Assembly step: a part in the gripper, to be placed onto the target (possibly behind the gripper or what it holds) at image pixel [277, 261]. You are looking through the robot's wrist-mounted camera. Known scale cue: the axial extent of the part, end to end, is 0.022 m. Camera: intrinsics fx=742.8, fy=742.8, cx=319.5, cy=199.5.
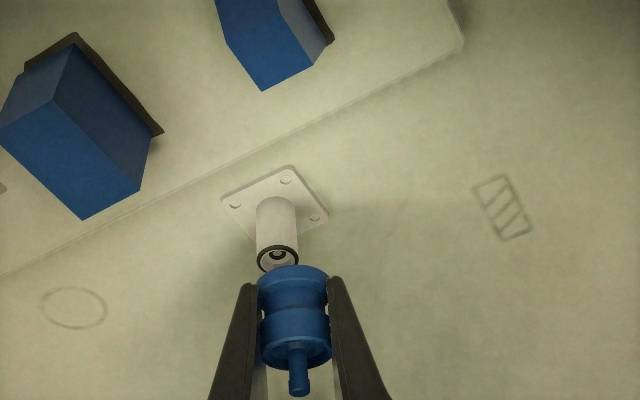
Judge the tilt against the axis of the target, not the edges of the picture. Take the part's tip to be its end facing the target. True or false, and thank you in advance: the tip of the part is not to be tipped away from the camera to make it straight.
False

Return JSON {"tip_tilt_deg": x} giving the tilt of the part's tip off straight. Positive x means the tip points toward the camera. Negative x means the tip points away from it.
{"tip_tilt_deg": 11}

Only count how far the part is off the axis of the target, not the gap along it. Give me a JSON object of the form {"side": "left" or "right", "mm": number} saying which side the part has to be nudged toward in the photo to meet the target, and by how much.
{"side": "left", "mm": 3}
